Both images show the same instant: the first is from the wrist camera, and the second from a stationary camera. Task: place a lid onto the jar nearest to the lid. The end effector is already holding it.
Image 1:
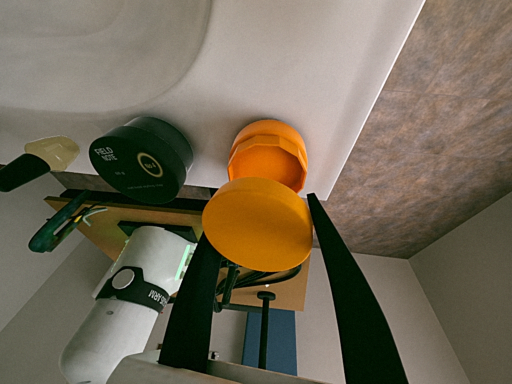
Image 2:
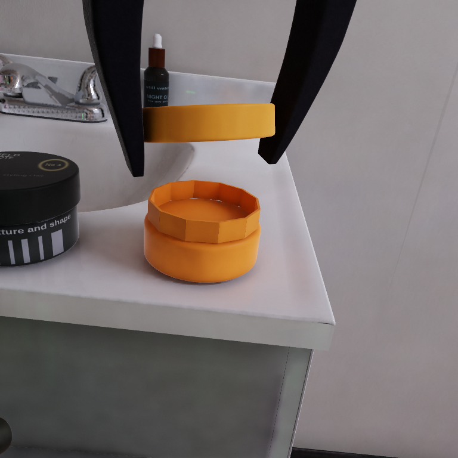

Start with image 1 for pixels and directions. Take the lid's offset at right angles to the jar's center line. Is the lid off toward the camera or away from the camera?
away from the camera
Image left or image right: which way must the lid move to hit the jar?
Image right
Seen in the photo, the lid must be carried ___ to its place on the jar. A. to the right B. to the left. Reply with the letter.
A
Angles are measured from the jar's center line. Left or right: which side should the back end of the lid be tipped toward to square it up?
Right
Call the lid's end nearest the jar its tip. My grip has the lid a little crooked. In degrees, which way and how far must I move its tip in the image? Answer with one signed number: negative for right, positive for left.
8.2°
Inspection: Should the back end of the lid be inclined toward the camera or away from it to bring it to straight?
The back end should be inclined 10.2° away from the camera.
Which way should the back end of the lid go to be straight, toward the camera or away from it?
Away from the camera, by 10.2°.
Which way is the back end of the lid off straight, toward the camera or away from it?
Toward the camera, by 10.2°.
